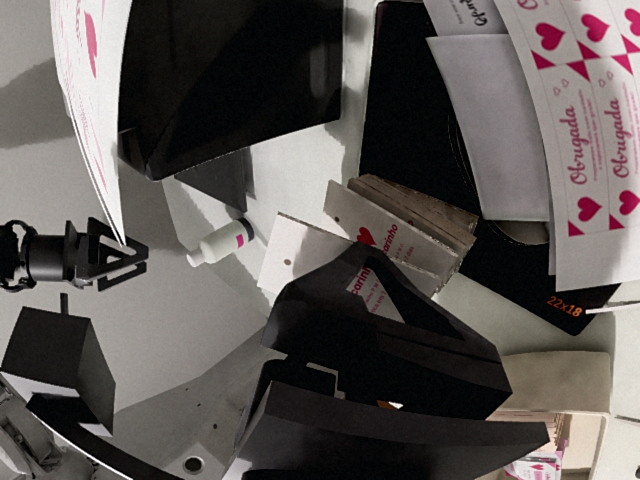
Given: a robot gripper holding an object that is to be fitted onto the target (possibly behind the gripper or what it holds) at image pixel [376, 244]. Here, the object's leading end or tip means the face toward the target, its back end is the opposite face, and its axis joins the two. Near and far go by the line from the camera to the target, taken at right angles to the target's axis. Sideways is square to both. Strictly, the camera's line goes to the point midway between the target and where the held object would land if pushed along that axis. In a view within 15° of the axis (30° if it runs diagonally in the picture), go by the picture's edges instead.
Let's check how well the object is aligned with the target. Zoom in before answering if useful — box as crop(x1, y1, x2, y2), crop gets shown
crop(240, 80, 550, 390)
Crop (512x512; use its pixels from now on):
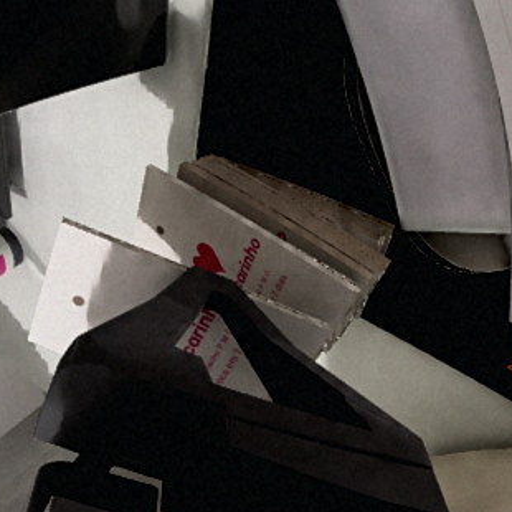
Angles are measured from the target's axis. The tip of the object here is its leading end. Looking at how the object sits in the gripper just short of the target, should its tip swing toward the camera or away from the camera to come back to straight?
Its tip should swing 22° toward the camera.
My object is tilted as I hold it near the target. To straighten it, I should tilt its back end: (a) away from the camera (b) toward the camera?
a
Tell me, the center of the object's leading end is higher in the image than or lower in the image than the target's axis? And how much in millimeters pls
3.1 mm lower
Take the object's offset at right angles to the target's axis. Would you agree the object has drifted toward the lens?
Yes
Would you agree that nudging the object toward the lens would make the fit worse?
Yes
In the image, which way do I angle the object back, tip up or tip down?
Tip down
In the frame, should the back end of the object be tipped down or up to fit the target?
up
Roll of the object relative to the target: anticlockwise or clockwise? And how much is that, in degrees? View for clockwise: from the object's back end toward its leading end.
5 degrees clockwise
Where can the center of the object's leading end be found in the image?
(173, 332)
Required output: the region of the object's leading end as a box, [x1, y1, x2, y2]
[29, 216, 331, 422]
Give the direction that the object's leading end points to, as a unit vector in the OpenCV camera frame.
[0.19, -0.47, 0.86]
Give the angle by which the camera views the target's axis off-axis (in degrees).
44
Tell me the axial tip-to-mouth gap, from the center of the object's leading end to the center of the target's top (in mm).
39.0
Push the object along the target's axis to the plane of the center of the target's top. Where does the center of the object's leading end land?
(234, 275)
